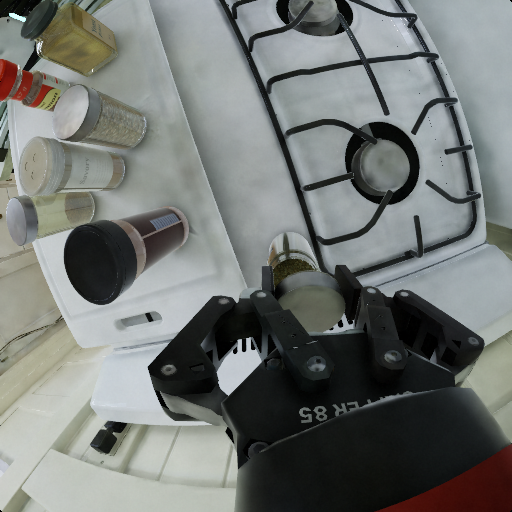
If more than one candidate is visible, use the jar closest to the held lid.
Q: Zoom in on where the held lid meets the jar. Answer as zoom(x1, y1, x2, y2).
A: zoom(250, 230, 370, 350)
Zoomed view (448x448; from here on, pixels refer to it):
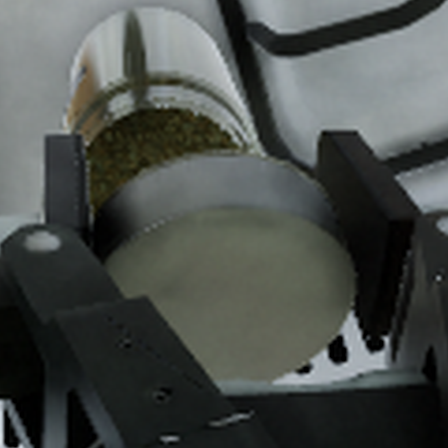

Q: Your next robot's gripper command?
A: Tilt the held lid's back end 17.2° toward the camera, pivoting on its leading end. Move the held lid 7 mm left. Then guide it straight on.
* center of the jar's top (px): [163, 192]
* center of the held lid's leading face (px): [211, 255]
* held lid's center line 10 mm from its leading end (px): [219, 296]
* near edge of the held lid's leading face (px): [197, 150]
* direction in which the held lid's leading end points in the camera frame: [0.03, -0.55, 0.84]
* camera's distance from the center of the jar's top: 19.1 cm
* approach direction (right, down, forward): [0.10, -0.28, 0.95]
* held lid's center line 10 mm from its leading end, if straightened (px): [217, 282]
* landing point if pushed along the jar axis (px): [197, 184]
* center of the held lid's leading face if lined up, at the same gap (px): [170, 264]
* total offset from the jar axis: 7 mm
